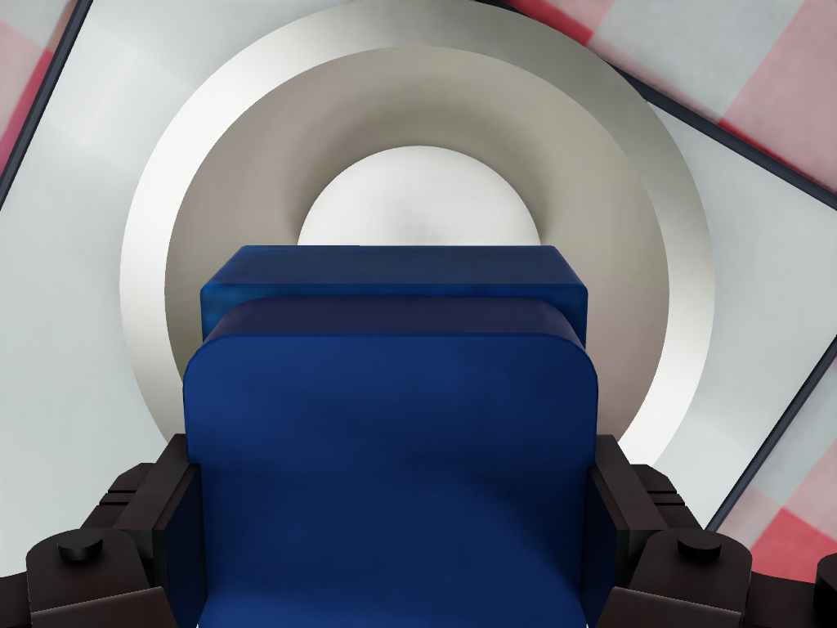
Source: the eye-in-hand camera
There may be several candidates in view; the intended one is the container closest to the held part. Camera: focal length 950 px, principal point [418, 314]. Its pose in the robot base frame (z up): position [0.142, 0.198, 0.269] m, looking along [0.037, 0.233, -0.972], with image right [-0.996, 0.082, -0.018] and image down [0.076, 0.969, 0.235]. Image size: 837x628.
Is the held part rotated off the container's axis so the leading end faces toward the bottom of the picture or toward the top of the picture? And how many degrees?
1 degree up
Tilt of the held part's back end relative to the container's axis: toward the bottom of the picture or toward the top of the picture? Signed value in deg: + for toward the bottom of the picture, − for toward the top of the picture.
1
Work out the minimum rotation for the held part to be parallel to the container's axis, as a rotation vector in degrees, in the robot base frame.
[1, 1, 0]
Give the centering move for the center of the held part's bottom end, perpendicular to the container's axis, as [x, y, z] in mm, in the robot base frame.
[-4.0, -12.8, 0.0]
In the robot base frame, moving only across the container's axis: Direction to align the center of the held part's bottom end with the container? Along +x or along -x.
-x
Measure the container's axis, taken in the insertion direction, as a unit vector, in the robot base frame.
[0.00, 0.00, -1.00]
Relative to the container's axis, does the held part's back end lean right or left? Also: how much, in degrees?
1 degree right
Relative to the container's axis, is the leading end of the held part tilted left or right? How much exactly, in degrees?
1 degree left
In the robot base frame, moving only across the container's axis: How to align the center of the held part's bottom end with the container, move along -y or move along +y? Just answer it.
-y
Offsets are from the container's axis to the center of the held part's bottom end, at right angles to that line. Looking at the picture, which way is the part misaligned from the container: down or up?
Down
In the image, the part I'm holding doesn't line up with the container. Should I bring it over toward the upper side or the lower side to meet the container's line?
upper
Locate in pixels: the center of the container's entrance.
[415, 307]
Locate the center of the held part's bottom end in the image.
[399, 394]
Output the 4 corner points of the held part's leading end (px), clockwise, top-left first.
[239, 244], [557, 244], [546, 533], [253, 533]
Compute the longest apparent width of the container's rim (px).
503
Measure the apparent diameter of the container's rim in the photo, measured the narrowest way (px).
486
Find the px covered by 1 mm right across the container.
4.4
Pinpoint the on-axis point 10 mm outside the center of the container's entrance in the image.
[414, 318]
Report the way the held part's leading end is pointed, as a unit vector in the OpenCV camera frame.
[0.00, -0.25, 0.97]
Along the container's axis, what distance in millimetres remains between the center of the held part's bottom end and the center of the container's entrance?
Can't tell exactly from nearly end-on: roughly 11 to 34 mm. A look from the side would settle it.
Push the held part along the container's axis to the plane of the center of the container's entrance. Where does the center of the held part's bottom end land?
[403, 362]
